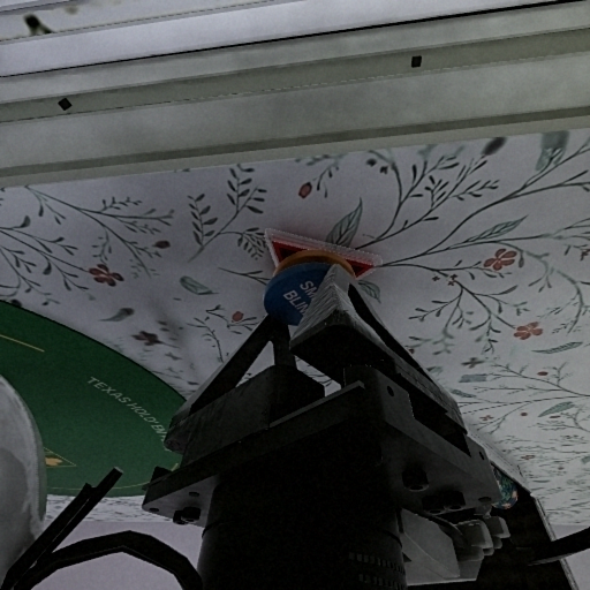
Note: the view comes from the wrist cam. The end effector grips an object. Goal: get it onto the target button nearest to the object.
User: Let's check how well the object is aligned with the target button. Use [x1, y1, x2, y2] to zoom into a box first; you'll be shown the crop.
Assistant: [200, 190, 370, 360]
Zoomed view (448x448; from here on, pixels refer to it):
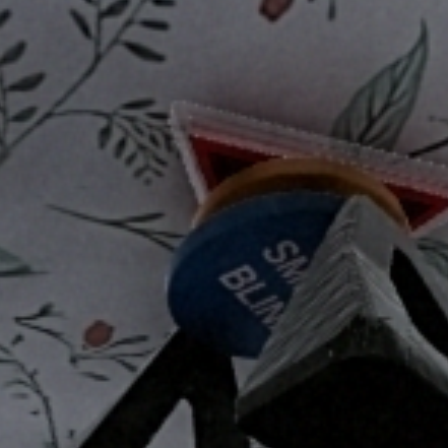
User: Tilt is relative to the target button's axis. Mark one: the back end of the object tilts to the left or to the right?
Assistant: right
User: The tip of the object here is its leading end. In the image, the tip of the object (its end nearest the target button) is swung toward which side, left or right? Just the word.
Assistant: left
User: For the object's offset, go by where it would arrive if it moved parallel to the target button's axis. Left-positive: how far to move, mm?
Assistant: -3.7 mm
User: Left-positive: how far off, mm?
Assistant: 3.7 mm
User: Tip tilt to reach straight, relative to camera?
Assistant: 8° away from the camera.
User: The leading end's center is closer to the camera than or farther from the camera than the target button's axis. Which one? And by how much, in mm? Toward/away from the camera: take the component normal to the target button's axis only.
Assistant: 4.0 mm closer
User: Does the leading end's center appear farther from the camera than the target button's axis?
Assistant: No
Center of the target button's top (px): (299, 263)
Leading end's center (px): (282, 272)
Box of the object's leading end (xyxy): [165, 189, 397, 340]
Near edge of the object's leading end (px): (283, 190)
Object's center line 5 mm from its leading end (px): (286, 291)
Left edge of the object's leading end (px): (166, 286)
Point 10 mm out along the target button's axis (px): (300, 295)
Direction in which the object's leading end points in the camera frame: [-0.12, -0.77, 0.63]
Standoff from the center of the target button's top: 7.2 mm
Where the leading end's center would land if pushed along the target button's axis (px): (282, 249)
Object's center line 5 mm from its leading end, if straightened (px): (282, 289)
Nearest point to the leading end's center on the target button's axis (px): (300, 286)
